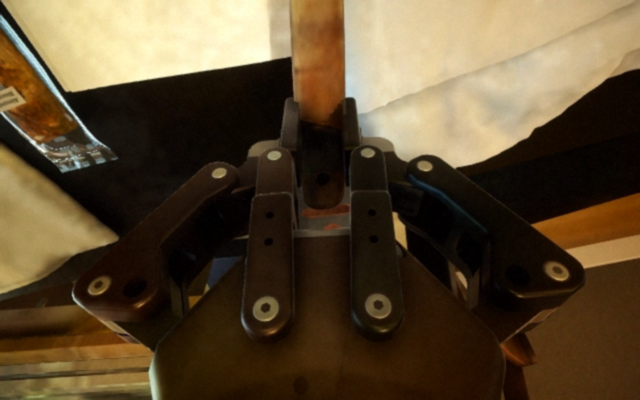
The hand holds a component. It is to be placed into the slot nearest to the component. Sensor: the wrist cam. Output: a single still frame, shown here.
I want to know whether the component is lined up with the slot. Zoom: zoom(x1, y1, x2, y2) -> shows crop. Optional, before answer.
zoom(210, 60, 400, 250)
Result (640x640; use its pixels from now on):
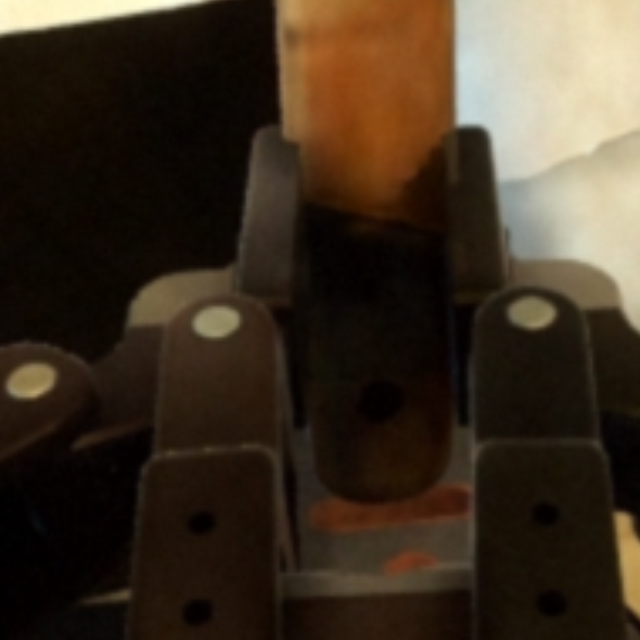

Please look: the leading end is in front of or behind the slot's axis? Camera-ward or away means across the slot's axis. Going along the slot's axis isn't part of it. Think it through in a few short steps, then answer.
Leading end at [383, 491], slot at [399, 505]
Gap along the axis ≈ 1.4 mm
Pushed straight in, it lands at [383, 497]
Its miss has a component of 8.7 px away from the viewer
Scale that way ≈ 3.98 px/mm
Offset = 8.7 / 3.98 = 2.2 mm
So: behind

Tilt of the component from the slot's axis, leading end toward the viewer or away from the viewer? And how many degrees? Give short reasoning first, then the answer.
If it were straight, the component would be seen about 49° from end-on
It's seen about 51° from end-on
Its tail end leans 51 - 49 = 2° away from the viewer, so its leading end points toward the viewer
So: toward, 2°

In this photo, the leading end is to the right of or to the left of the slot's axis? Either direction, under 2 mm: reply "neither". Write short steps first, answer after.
Leading end at [383, 491], slot at [399, 505]
Gap along the axis ≈ 1.4 mm
Pushed straight in, it lands at [383, 497]
Its miss has a component of 15.6 px to the left
Scale that way ≈ 6.03 px/mm
Offset = 15.6 / 6.03 = 2.6 mm
So: left
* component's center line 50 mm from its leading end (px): [370, 212]
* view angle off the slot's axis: 49°
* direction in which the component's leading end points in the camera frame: [0.04, 0.78, 0.62]
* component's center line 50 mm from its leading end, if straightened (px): [370, 215]
